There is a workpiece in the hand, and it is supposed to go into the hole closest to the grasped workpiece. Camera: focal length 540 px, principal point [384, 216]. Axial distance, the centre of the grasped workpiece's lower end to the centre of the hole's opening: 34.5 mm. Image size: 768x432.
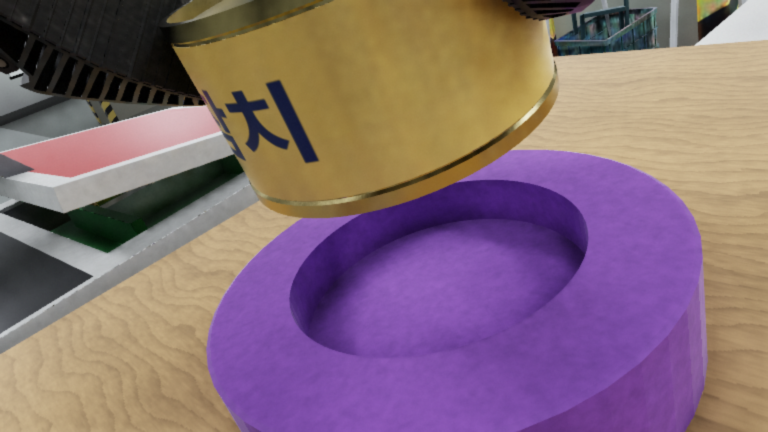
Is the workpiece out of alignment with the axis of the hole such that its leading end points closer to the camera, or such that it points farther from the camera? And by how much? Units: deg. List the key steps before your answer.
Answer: Leading end at [397, 121]
20 mm back along its center line: [366, 41]
If it were straight, that would be at [372, 37]
The difference has a component of 1.3 px closer to the camera
At about 0.65 px/mm, that's 1.3 / 0.65 = 2.0 mm
Its tail end leans asin(2.0 / 20) = 6° that way, so its leading end points farther from the camera
Answer: 6° farther

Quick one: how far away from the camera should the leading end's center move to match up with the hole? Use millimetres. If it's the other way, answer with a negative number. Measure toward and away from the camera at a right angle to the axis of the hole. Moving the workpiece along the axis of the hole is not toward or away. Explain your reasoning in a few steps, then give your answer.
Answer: Leading end at [397, 121], hole at [430, 250]
Gap along the axis ≈ 34.5 mm
Pushed straight in, it lands at [434, 242]
Its miss has a component of 6.6 px farther from the camera
Scale that way ≈ 1.92 px/mm
Offset = 6.6 / 1.92 = 3.4 mm
Answer: -3.4

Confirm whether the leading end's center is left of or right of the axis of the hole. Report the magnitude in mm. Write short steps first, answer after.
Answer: Leading end at [397, 121], hole at [430, 250]
Gap along the axis ≈ 34.5 mm
Pushed straight in, it lands at [434, 242]
Its miss has a component of 6.0 px right
Scale that way ≈ 3.82 px/mm
Offset = 6.0 / 3.82 = 1.6 mm
Answer: 1.6 mm right
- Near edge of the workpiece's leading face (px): [422, 196]
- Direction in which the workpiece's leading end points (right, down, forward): [0.35, 0.79, 0.51]
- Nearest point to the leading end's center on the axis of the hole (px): [392, 127]
